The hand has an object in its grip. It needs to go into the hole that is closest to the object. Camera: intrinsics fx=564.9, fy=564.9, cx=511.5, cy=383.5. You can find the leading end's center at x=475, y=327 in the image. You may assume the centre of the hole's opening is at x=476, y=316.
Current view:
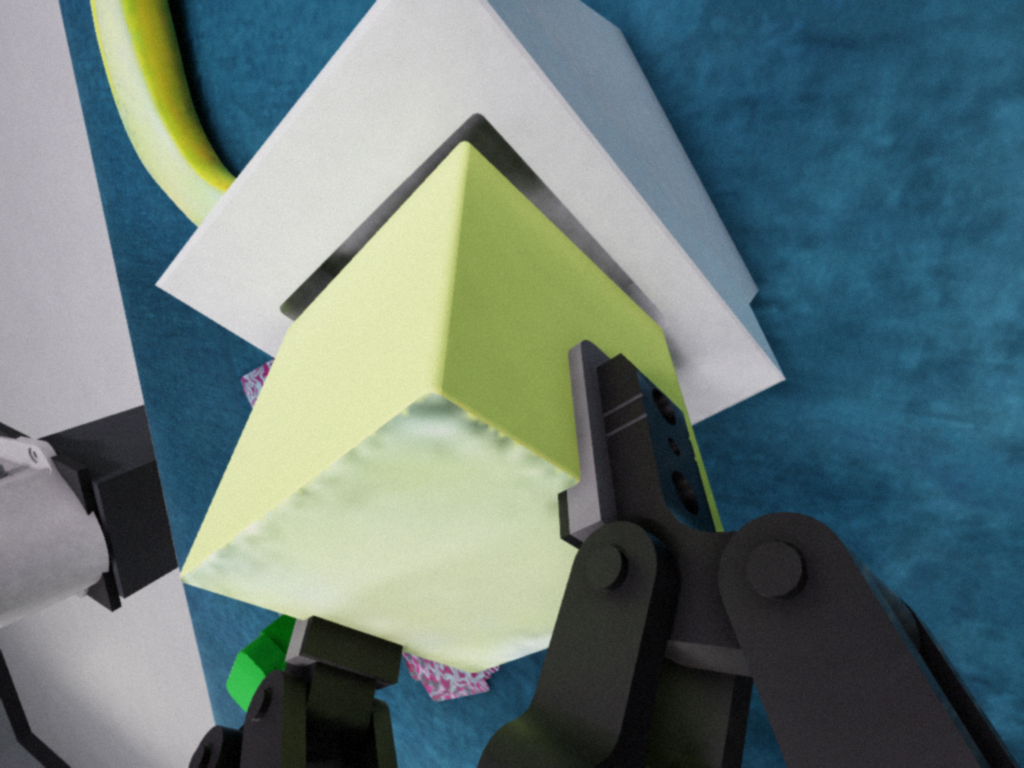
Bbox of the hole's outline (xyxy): [275, 108, 671, 441]
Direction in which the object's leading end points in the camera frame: [0.00, -0.72, 0.70]
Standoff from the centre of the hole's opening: 0.5 mm
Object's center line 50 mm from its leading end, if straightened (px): x=464, y=488
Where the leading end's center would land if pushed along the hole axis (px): x=475, y=326
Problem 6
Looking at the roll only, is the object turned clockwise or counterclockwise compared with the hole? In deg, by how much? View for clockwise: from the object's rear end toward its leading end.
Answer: Counterclockwise, 3°
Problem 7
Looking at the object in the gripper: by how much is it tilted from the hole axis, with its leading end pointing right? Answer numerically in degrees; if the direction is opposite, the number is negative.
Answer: 0
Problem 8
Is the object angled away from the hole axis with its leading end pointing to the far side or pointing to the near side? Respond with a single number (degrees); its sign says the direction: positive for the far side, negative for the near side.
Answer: 0
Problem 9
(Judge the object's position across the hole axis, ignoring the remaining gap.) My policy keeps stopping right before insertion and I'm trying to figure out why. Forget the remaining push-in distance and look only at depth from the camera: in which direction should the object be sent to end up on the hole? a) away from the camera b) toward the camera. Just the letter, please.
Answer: b
